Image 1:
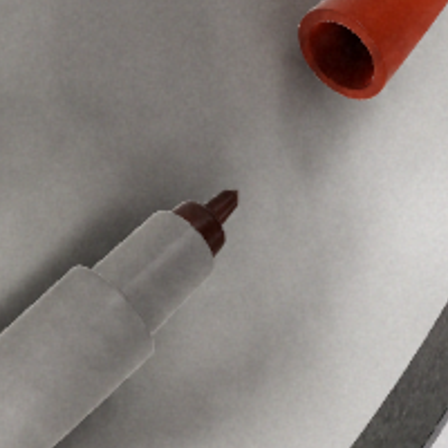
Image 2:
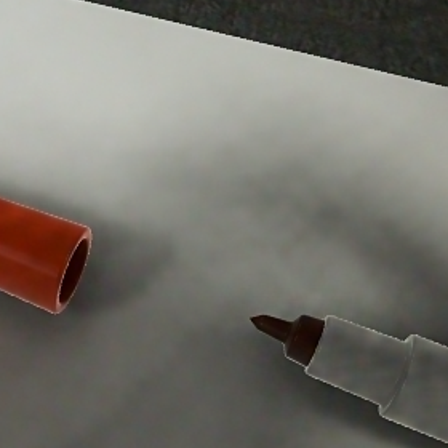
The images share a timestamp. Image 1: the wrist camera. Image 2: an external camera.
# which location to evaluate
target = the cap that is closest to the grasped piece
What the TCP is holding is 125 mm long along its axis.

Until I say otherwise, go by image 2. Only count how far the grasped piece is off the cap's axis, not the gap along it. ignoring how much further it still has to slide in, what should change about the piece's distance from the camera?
make it closer
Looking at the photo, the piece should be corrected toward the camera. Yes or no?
Yes
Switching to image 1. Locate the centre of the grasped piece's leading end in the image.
(238,189)
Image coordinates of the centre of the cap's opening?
(339,56)
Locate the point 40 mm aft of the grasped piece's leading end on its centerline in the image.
(36,380)
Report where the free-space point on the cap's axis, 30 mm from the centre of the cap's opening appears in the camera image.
(236,158)
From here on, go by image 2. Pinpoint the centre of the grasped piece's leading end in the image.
(249,317)
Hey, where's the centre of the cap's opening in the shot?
(74,271)
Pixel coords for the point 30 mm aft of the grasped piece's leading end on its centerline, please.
(418,383)
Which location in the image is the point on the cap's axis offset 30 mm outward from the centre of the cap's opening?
(234,333)
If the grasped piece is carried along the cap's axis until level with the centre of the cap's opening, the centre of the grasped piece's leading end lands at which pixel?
(84,254)
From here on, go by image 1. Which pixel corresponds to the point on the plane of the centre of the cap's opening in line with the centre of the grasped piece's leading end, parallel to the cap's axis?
(345,80)
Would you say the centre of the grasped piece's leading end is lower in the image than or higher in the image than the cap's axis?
Lower
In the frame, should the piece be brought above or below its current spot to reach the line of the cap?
Above
